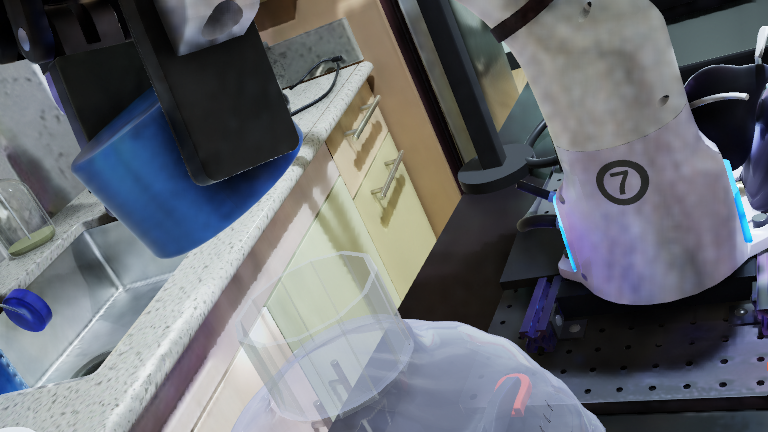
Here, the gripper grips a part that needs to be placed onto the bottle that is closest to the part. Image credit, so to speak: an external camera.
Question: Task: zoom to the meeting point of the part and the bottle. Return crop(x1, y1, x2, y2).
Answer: crop(80, 0, 500, 420)
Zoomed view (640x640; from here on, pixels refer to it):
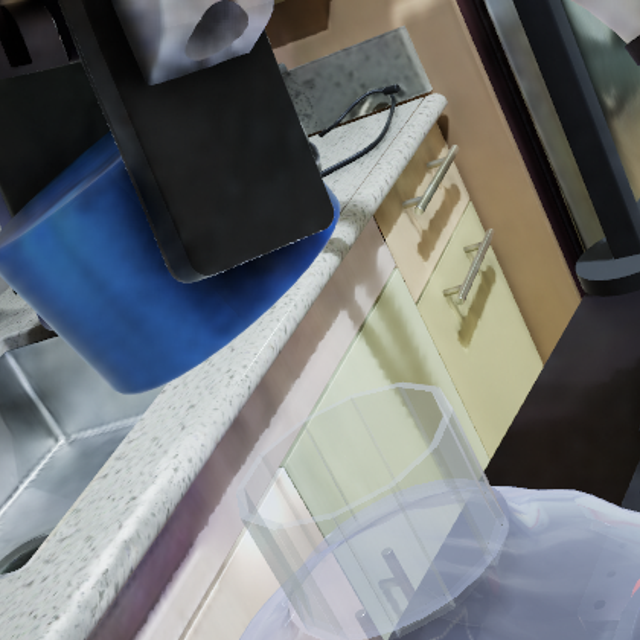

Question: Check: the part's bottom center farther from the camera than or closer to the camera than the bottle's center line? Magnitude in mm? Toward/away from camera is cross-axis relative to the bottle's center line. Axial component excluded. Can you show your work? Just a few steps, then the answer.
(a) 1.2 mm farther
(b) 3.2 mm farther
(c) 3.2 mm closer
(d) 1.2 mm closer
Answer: Bottom at (230, 296), bottle at (342, 451)
Gap along the axis ≈ 28.8 mm
Pushed straight on, it lands at (317, 454)
Its miss has a component of 9.0 px farther from the camera
Scale that way ≈ 2.82 px/mm
Offset = 9.0 / 2.82 = 3.2 mm
Answer: b

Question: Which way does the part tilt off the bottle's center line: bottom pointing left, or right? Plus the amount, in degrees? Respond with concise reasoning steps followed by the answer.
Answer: Bottom at (230, 296)
20 mm back along its center line: (135, 190)
If it were straight, that would be at (163, 173)
The difference has a component of 33.0 px left
At about 7.37 px/mm, that's 33.0 / 7.37 = 4.5 mm
Its back end leans asin(4.5 / 20) = 13° that way, so its bottom points right
Answer: right, 13°

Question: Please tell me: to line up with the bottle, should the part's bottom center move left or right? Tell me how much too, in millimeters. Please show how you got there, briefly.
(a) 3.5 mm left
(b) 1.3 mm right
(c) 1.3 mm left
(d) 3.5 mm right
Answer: Bottom at (230, 296), bottle at (342, 451)
Gap along the axis ≈ 28.8 mm
Pushed straight on, it lands at (317, 454)
Its miss has a component of 23.4 px left
Scale that way ≈ 6.62 px/mm
Offset = 23.4 / 6.62 = 3.5 mm
Answer: d
